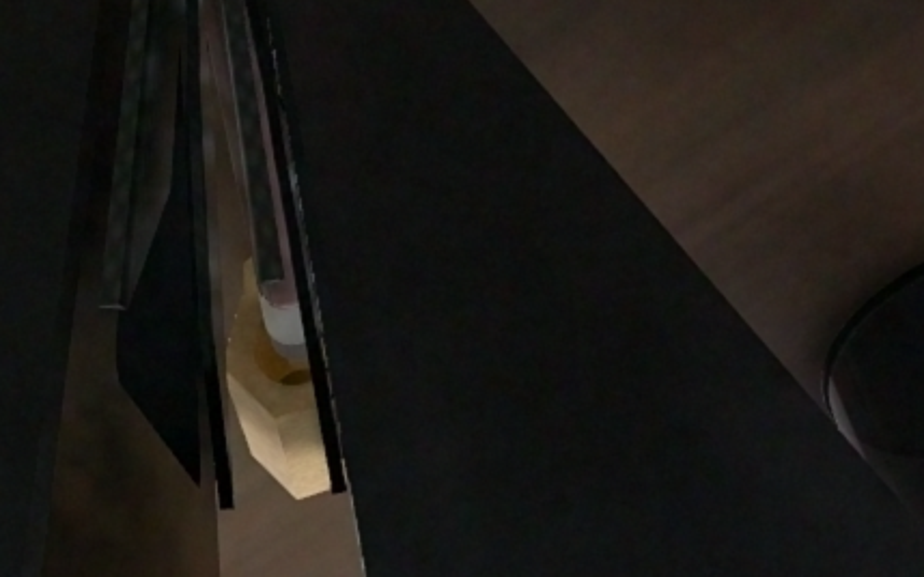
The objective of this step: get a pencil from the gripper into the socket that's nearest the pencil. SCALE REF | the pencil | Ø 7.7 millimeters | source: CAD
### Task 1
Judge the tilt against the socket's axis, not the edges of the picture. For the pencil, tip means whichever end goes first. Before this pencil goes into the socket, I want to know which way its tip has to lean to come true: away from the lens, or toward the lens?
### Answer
Away from the lens

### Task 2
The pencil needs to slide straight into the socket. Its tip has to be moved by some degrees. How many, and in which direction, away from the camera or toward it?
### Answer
8.9 degrees, away from the camera.
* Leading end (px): [297, 339]
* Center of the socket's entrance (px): [292, 344]
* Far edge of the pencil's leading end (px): [292, 316]
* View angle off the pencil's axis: 27.6°
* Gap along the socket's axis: 0.2 cm
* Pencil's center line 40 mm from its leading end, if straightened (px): [273, 219]
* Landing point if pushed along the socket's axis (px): [298, 345]
